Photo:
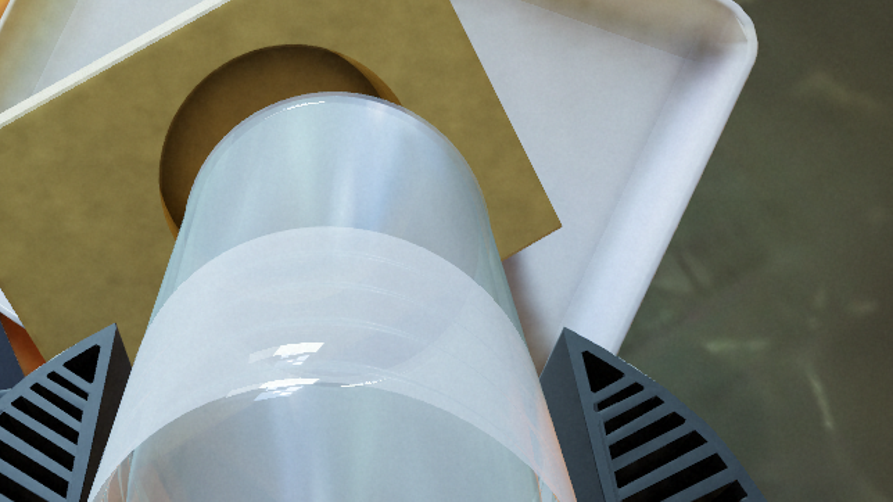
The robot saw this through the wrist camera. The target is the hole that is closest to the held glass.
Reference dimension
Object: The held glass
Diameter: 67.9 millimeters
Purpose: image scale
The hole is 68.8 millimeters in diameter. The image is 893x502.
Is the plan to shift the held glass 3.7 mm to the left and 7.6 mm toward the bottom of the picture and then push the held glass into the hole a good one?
No. That move goes the wrong way. Swing the held glass's back end 12.9 degrees to the right, pivoting on its leading end. Move the held glass 3.7 mm to the left and 7.6 mm toward the top of the picture. Then slide it straight in.
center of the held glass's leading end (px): (334, 241)
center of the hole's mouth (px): (291, 176)
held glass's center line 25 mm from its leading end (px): (333, 279)
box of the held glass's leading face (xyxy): [184, 90, 490, 385]
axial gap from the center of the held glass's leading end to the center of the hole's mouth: 35.1 mm
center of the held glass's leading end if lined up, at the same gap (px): (318, 209)
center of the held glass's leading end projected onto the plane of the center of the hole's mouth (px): (304, 204)
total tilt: 12.9 degrees
